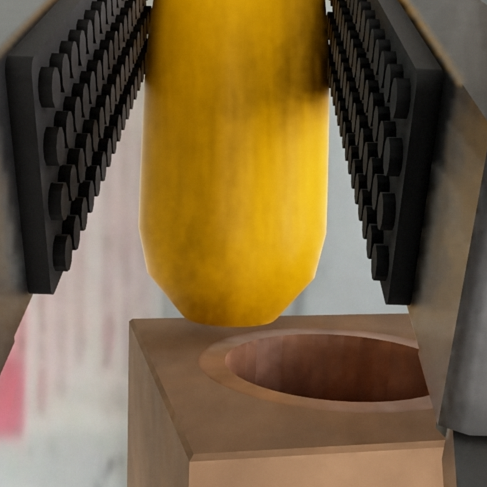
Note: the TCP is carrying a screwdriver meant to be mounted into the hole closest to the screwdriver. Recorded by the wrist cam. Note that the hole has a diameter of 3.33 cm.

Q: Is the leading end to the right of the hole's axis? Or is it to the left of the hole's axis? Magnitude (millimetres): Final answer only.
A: 16.6 mm left

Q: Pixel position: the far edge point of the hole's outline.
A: (333, 334)

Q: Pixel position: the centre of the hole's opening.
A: (338, 363)

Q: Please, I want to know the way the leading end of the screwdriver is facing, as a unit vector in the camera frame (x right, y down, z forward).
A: [-0.02, 0.98, 0.17]

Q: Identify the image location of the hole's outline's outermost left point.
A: (225, 357)

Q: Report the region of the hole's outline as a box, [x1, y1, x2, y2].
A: [225, 334, 455, 401]

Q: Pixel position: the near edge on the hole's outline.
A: (345, 401)

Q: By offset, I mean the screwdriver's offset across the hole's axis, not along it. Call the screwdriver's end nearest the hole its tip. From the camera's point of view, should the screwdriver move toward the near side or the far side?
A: Toward the near side.

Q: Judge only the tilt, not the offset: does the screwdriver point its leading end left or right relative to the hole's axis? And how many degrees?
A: 1.0° right

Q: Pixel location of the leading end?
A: (230, 317)

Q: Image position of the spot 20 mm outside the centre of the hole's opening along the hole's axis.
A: (347, 228)

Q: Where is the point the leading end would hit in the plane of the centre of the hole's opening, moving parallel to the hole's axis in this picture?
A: (229, 343)

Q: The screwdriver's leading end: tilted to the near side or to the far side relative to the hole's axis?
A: Near side

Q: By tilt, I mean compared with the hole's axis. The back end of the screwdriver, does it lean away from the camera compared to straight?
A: Yes
